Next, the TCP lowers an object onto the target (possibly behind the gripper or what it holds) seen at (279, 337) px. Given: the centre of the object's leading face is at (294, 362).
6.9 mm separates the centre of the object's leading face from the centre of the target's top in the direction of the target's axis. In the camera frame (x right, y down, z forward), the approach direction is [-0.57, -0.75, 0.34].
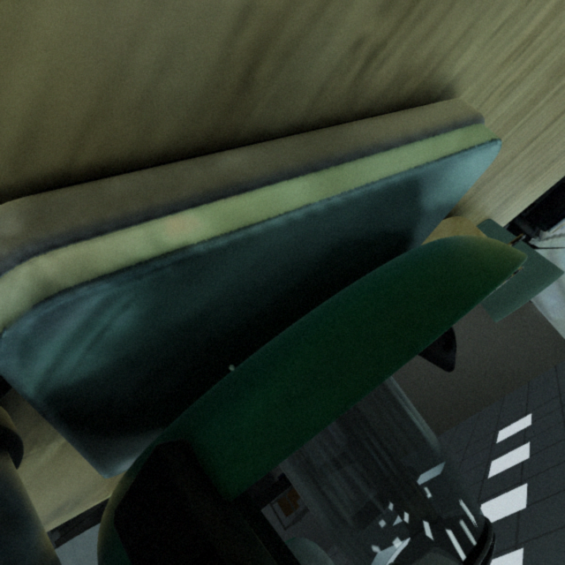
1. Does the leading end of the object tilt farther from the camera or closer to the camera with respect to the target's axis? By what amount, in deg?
Closer, 3 degrees
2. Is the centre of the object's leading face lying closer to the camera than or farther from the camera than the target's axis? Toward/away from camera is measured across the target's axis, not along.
Farther
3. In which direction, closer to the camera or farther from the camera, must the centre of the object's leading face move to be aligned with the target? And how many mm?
Closer, 24.8 mm
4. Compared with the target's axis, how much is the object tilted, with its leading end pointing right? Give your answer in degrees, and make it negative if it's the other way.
-1
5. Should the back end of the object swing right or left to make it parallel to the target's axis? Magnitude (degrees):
Left, 1 degree
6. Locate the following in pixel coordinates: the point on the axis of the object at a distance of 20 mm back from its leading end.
(322, 401)
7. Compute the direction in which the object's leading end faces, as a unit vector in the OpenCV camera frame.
[-0.59, -0.75, 0.29]
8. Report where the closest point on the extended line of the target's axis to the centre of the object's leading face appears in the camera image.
(289, 352)
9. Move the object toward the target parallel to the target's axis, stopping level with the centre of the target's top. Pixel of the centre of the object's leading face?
(285, 349)
